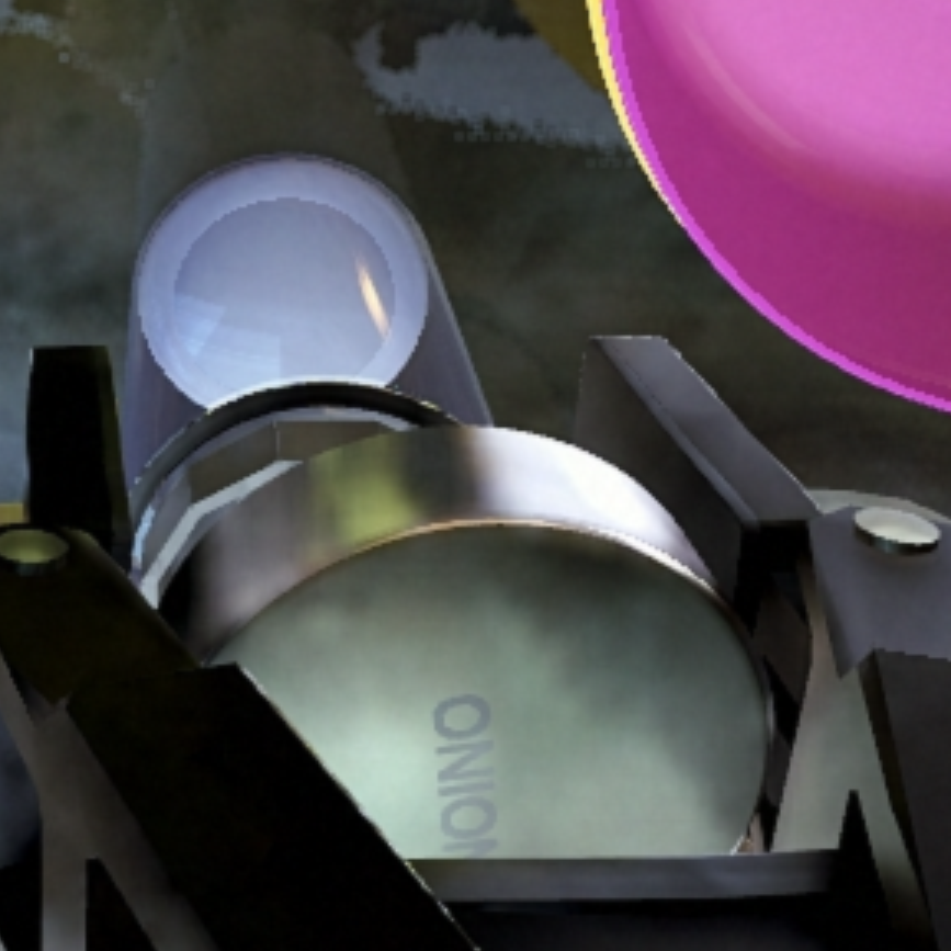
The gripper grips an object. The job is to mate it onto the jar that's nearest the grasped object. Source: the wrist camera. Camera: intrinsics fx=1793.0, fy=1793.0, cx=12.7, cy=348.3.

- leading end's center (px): (424, 676)
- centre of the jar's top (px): (327, 627)
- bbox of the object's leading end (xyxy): [140, 424, 711, 895]
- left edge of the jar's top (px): (139, 653)
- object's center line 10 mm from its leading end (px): (456, 760)
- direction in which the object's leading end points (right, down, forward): [-0.02, -0.43, 0.90]
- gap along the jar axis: 35 mm
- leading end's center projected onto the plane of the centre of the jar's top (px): (378, 464)
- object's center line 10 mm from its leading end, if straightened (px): (441, 755)
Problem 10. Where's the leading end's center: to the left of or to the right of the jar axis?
right
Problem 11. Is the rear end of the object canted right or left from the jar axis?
right
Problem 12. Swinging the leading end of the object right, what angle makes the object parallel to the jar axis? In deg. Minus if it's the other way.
6
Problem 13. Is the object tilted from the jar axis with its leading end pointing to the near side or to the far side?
near side
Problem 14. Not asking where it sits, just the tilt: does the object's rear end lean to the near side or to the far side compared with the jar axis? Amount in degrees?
far side, 3 degrees
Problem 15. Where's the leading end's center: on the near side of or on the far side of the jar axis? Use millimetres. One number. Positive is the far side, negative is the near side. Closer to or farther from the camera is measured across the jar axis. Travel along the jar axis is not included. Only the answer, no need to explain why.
-17
